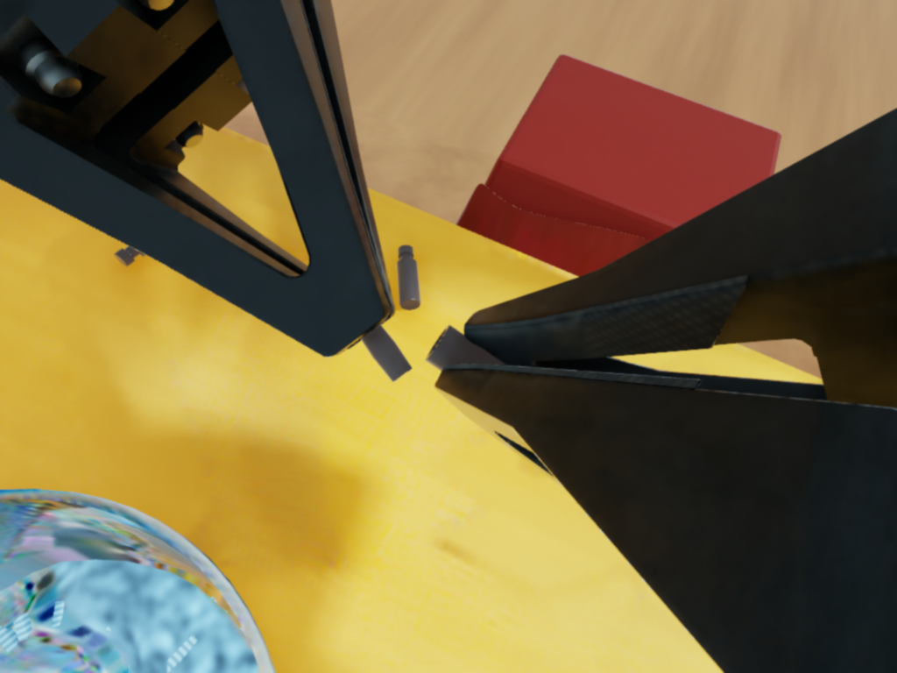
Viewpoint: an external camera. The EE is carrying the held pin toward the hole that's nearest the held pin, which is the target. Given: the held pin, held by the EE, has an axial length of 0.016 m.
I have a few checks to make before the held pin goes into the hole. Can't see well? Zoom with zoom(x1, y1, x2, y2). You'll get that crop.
zoom(300, 300, 480, 480)
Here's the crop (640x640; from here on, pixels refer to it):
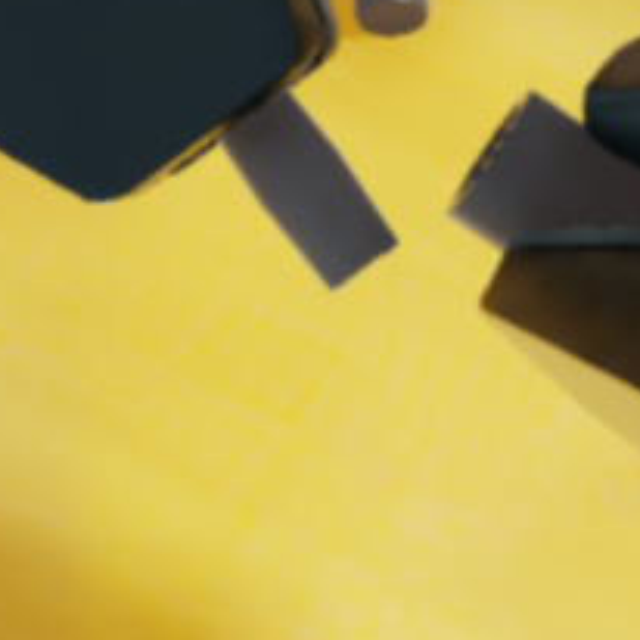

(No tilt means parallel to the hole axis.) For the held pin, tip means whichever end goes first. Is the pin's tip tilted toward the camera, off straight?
Yes.

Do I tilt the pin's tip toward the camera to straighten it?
No.

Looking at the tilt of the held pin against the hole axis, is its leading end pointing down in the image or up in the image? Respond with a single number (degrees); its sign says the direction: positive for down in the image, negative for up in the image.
+20

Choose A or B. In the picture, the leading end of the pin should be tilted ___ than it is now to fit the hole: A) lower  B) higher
B

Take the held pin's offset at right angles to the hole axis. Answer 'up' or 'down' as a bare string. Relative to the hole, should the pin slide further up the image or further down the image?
up
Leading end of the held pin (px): (366, 267)
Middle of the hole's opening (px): (487, 151)
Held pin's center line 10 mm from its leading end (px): (256, 119)
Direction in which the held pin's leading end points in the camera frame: [0.60, 0.80, -0.05]
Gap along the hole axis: 2.1 mm
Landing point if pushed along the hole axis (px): (398, 289)
